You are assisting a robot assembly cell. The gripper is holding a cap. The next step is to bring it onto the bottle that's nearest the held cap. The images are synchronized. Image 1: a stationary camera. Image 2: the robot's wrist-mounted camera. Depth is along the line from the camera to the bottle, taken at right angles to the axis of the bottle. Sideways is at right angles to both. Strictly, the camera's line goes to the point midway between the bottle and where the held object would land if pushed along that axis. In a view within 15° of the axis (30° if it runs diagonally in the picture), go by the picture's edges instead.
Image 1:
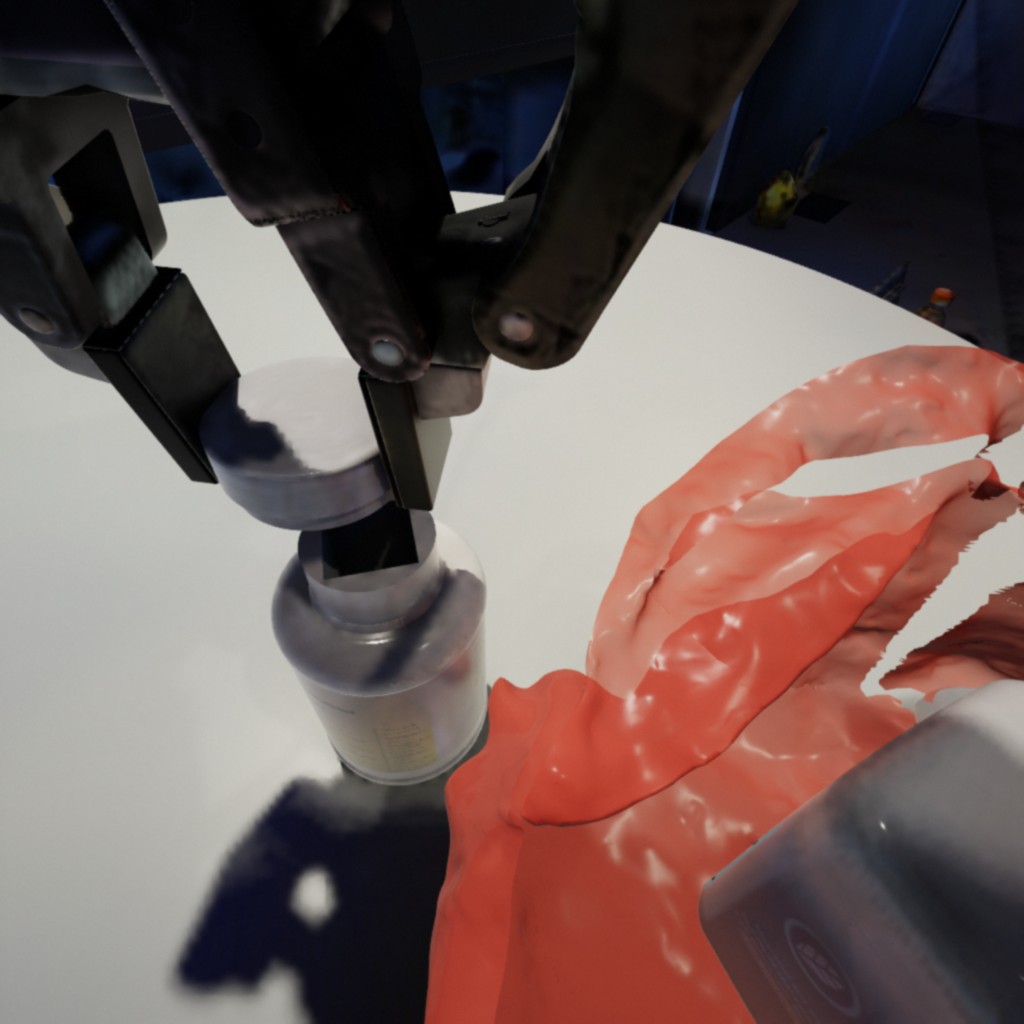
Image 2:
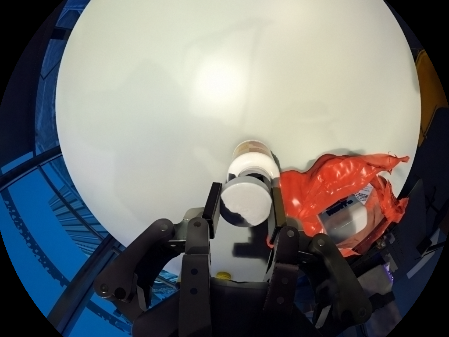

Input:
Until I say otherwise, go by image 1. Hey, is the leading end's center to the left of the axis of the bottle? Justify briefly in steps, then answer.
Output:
Leading end at (323, 468), bottle at (367, 536)
Gap along the axis ≈ 17.9 mm
Pushed straight on, it lands at (339, 523)
Its miss has a component of 24.0 px left
Scale that way ≈ 4.38 px/mm
Offset = 24.0 / 4.38 = 5.5 mm
Answer: Yes
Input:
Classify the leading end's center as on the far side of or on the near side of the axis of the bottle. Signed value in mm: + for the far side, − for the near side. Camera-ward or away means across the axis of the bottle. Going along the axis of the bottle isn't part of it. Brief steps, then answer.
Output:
Image 1: leading end at (323, 468), bottle at (367, 536)
Image 2: leading end at (245, 196), bottle at (254, 189)
Let g be the gap along the axis, d the offset away from image 1's camera, and s the offset to the right in image 1
s ≈ -5.5 mm
In image 1 it looks 16.5 mm out along the axis: 0.67 g + 0.74 d + 0.02 s = 16.5
In image 2 it looks 5.3 mm out along the axis: 0.49 g - 0.82 d - 0.31 s = 5.3
Solving: g = 17.9 mm, d = 6.3 mm
Answer: 6.3
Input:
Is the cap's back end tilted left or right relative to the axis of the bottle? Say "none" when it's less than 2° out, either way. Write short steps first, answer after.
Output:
Leading end at (323, 468)
10 mm back along its center line: (313, 431)
If it were straight, that would be at (312, 431)
The difference has a component of 0.8 px right
At about 5.15 px/mm, that's 0.8 / 5.15 = 0.2 mm
Its back end leans asin(0.2 / 10) = 1° that way, so its leading end points left
Answer: none
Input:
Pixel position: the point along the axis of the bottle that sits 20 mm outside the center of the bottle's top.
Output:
(352, 474)
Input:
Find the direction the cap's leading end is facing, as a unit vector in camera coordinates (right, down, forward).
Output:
[-0.04, 0.69, 0.72]
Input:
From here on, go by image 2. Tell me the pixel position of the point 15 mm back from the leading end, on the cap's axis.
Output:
(245, 206)
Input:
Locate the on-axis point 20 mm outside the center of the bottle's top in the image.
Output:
(254, 201)
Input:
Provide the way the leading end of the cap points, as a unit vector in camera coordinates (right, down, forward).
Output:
[0.13, -0.36, 0.92]
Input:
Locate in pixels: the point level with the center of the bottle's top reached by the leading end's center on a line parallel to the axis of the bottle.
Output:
(245, 185)
